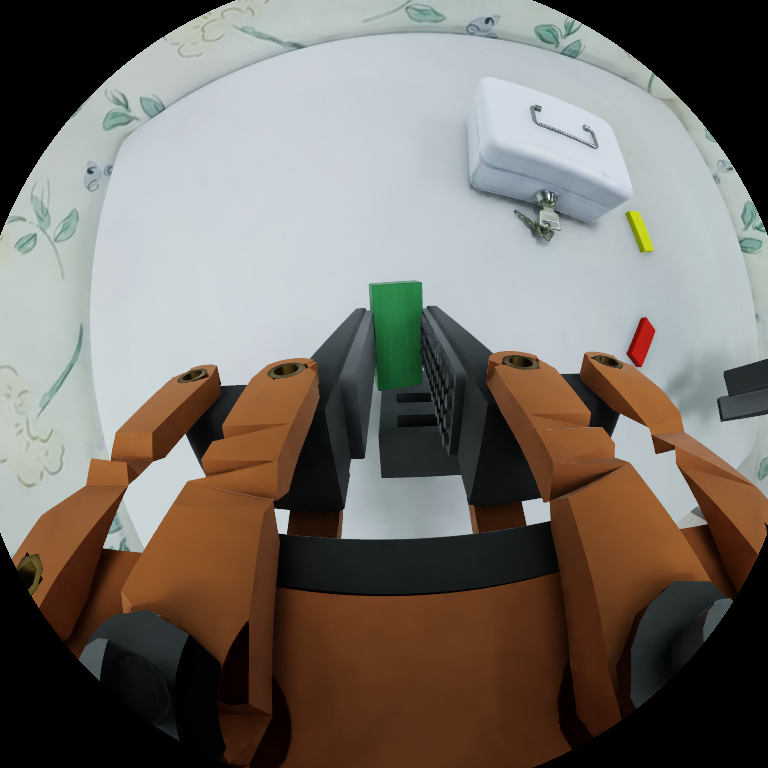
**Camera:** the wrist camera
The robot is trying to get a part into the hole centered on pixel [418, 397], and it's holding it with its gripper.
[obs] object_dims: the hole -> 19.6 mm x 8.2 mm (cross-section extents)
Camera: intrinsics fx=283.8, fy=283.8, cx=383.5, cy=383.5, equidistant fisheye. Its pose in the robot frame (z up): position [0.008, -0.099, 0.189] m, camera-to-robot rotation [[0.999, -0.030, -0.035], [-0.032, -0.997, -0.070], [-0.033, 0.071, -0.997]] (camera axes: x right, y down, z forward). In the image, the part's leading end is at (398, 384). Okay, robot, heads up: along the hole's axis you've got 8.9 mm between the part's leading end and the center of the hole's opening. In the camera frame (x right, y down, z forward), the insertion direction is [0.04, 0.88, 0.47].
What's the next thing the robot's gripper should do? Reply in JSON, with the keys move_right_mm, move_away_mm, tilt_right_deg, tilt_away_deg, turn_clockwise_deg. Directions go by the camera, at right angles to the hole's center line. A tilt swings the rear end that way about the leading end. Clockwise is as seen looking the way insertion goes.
{"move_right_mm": 8.7, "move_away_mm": 4.0, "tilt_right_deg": 0, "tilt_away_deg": 0, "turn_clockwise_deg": 15}
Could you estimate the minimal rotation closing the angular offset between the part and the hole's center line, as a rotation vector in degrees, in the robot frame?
[0, 0, 0]
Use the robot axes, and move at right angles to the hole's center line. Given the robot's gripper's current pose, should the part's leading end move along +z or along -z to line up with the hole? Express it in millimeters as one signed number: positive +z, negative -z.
-3.2
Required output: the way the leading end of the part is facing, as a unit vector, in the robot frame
[0.01, -0.92, -0.40]
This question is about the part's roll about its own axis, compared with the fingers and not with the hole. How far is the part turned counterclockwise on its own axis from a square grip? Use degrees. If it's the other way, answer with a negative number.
14.4
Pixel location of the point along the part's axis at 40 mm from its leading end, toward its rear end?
(395, 288)
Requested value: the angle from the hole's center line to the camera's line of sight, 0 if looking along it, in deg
59.0°
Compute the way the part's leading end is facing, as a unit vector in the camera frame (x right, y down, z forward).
[0.05, 0.88, 0.46]
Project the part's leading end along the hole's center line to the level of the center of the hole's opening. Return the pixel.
(399, 402)
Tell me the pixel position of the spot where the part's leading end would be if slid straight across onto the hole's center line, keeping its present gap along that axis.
(418, 379)
